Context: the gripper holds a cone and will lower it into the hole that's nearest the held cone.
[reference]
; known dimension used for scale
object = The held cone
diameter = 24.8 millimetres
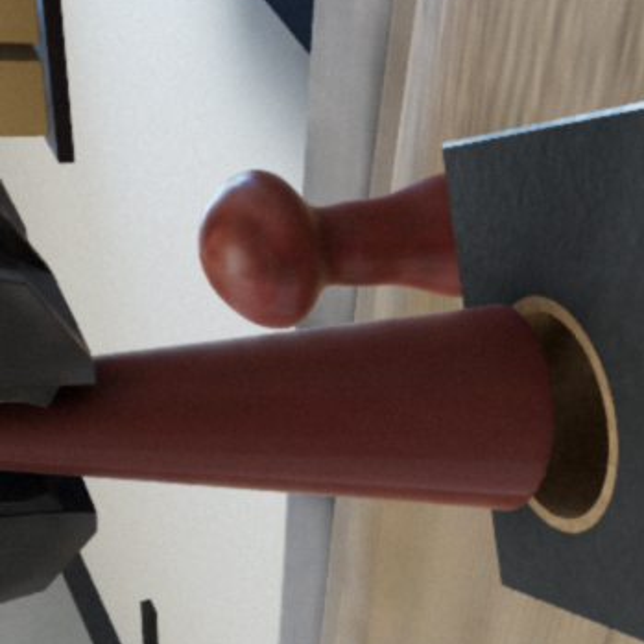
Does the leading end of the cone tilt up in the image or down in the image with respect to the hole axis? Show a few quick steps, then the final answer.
Leading end at (503,408)
50 mm back along its center line: (39,418)
If it were straight, that would be at (52,491)
The difference has a component of 73.8 px up in the image
At about 10.57 px/mm, that's 73.8 / 10.57 = 7.0 mm
Its rear end leans asin(7.0 / 50) = 8° that way, so its leading end points down in the image
Answer: down
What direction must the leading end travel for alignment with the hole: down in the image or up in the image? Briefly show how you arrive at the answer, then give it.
Leading end at (503,408), hole at (549,417)
Gap along the axis ≈ 4.4 mm
Pushed straight in, it lands at (534,403)
Its miss has a component of 16.6 px up in the image
Scale that way ≈ 8.19 px/mm
Offset = 16.6 / 8.19 = 2.0 mm
Answer: down
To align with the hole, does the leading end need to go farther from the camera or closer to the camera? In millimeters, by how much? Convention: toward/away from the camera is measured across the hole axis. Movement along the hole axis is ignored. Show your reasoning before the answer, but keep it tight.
Leading end at (503,408), hole at (549,417)
Gap along the axis ≈ 4.4 mm
Pushed straight in, it lands at (534,403)
Its miss has a component of 12.0 px farther from the camera
Scale that way ≈ 4.0 px/mm
Offset = 12.0 / 4.0 = 3.0 mm
Answer: 3.0 mm closer
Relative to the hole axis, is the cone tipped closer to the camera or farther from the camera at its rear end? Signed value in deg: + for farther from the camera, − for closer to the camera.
-1
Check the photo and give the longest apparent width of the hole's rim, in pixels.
212
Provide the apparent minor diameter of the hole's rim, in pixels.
105
